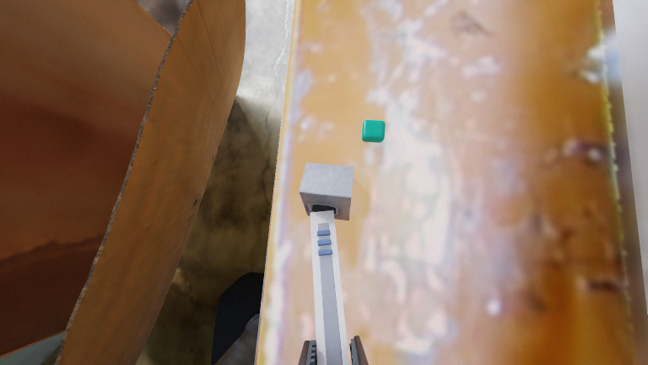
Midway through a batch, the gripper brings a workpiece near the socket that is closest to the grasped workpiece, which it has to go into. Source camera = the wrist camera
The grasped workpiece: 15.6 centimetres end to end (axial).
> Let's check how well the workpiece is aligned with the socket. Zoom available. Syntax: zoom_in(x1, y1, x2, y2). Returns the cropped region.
zoom_in(260, 180, 380, 300)
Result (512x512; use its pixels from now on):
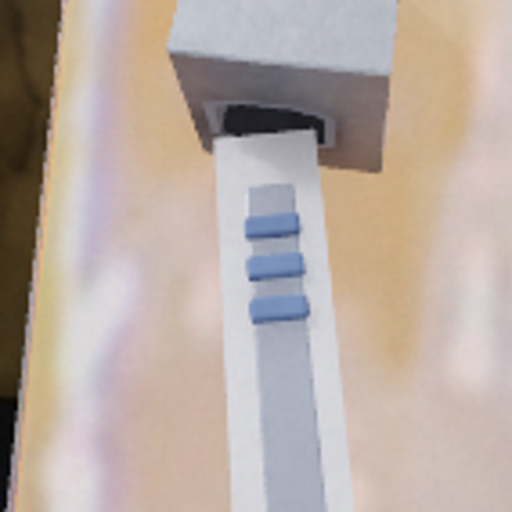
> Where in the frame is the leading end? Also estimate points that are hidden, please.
(266, 144)
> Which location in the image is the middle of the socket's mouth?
(270, 125)
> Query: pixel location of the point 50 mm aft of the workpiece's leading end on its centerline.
(290, 432)
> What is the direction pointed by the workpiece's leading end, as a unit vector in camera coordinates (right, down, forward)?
[-0.08, -0.84, 0.54]
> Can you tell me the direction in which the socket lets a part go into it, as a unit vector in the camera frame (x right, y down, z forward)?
[0.16, -0.84, 0.52]
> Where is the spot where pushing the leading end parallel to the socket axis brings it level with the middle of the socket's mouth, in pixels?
(269, 129)
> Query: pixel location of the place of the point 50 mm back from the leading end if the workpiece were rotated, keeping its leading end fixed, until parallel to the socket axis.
(216, 430)
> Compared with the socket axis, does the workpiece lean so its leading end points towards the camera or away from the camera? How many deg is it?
away, 2°
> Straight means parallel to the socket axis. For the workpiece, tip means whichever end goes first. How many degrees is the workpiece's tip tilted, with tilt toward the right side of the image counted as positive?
-14°
